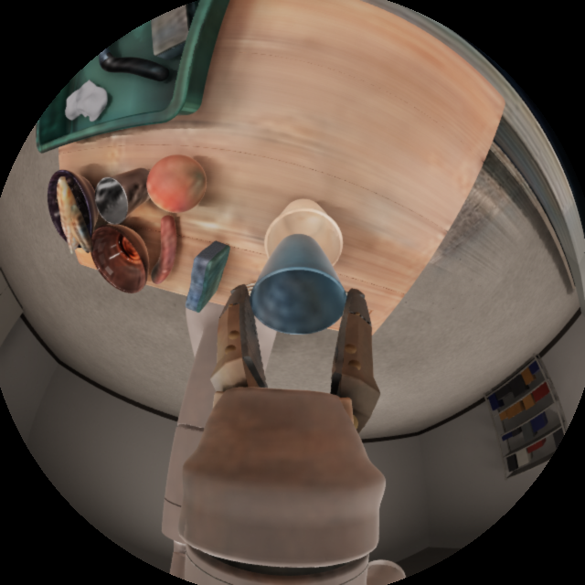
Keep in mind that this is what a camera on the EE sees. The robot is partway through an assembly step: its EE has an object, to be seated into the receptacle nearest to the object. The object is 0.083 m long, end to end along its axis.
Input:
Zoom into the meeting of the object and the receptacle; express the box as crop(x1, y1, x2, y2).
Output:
crop(220, 160, 380, 320)
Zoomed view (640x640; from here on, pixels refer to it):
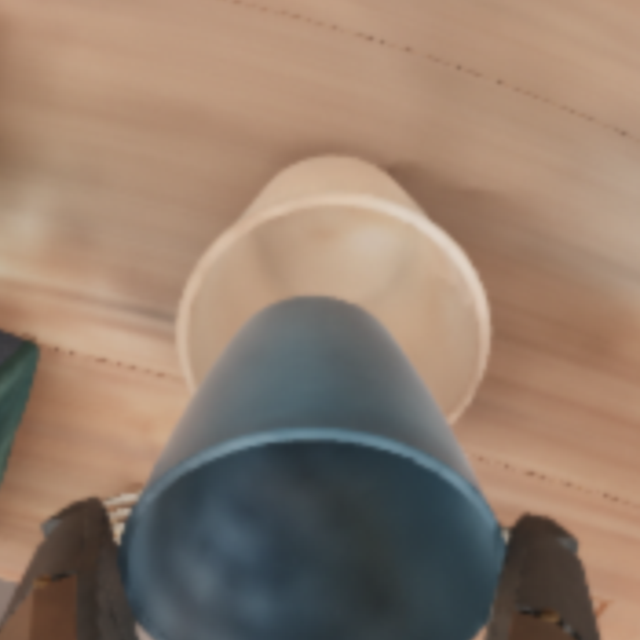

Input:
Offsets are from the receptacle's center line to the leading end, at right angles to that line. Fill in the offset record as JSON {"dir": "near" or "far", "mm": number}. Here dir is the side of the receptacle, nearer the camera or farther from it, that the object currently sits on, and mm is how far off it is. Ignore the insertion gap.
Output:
{"dir": "far", "mm": 5.1}

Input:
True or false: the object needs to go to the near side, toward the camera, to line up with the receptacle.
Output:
True

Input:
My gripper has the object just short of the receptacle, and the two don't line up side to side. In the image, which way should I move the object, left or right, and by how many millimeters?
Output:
Right, 5.7 mm

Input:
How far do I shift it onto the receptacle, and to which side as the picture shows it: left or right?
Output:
5.7 mm to the right

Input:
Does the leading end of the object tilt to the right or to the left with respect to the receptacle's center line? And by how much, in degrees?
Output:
0°

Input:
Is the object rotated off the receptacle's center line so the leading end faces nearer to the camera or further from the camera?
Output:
Nearer

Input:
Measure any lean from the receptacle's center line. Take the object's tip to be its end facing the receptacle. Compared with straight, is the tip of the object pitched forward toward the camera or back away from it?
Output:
The tip is pitched forward toward the camera.

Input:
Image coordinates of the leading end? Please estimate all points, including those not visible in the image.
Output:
[313, 368]

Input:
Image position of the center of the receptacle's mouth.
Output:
[333, 347]

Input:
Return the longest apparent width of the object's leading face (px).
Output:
170

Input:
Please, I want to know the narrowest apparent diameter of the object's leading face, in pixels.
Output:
142

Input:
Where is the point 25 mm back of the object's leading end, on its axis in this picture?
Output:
[313, 420]

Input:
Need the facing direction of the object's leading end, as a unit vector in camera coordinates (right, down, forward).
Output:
[0.03, -0.69, 0.72]

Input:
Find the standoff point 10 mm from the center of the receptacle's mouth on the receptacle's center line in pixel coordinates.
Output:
[334, 364]

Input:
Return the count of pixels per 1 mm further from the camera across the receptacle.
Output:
3.1

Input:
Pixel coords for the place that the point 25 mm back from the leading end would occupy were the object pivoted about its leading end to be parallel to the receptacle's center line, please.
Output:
[312, 416]

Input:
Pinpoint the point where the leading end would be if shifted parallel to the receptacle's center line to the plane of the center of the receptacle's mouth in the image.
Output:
[313, 362]
